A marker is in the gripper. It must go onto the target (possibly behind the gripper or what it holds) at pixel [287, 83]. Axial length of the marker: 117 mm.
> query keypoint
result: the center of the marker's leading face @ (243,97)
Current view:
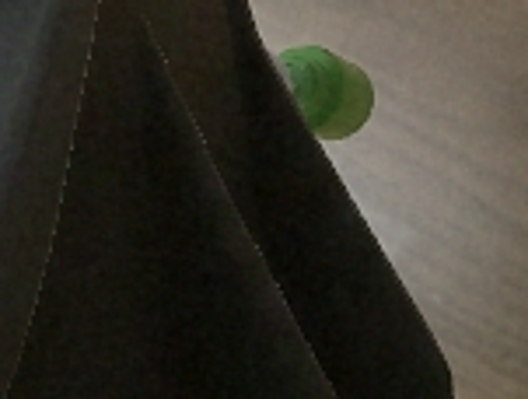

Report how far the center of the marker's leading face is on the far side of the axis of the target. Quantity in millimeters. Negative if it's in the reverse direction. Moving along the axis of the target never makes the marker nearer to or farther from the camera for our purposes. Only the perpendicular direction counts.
1.8
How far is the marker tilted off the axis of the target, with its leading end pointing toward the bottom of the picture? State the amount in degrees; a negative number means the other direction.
5
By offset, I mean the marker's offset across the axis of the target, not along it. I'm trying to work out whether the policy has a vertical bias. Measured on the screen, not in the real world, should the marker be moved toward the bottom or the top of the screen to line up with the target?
Top
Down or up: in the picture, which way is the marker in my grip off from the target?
down
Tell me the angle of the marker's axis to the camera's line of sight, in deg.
28
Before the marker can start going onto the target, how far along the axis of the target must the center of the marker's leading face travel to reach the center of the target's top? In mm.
10.9 mm
